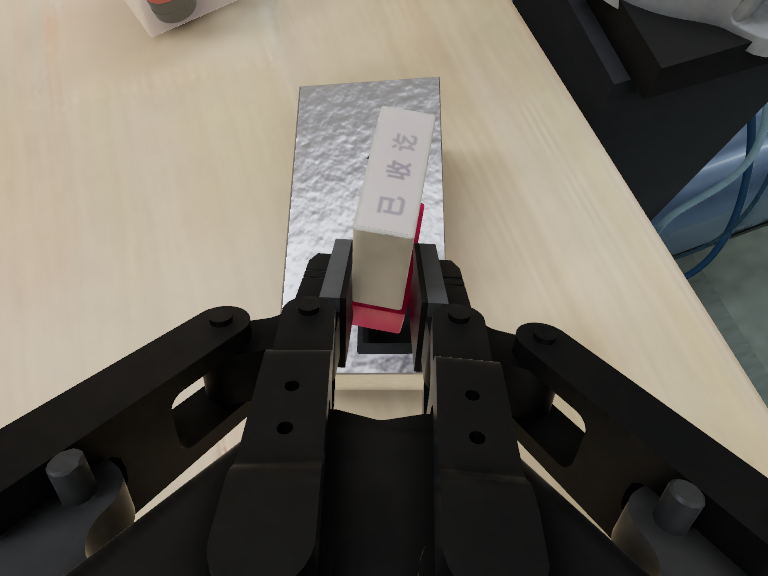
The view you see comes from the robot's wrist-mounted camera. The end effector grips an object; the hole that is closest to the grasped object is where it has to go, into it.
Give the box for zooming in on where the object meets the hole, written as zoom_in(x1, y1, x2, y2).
zoom_in(270, 110, 520, 360)
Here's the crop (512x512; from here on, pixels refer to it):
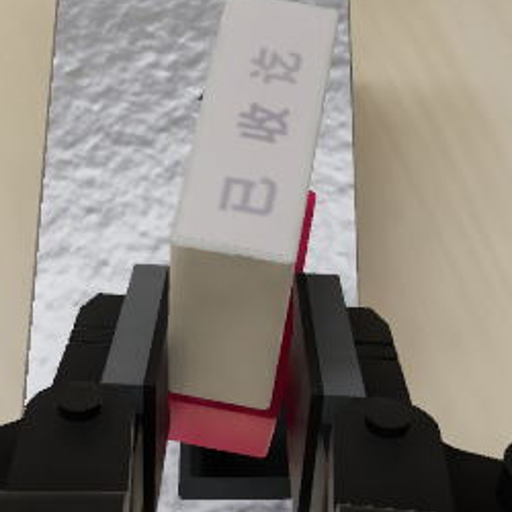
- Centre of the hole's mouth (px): [242, 373]
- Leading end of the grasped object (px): [234, 343]
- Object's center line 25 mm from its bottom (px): [241, 280]
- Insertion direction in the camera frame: [0.11, 0.31, 0.94]
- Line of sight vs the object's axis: 22°
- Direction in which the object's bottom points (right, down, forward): [-0.04, 0.35, 0.94]
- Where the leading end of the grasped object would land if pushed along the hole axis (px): [243, 372]
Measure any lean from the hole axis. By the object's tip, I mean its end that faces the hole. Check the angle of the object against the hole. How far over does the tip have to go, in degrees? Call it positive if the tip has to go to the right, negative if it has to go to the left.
+9°
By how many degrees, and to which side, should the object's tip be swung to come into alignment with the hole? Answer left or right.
9 degrees, right
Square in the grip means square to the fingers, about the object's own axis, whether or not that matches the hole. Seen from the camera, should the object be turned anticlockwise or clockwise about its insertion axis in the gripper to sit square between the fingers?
Anticlockwise
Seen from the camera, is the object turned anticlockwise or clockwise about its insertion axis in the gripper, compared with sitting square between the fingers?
Clockwise
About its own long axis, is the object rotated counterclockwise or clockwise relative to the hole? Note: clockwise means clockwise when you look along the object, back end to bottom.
Clockwise
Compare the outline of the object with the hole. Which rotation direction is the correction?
Counterclockwise
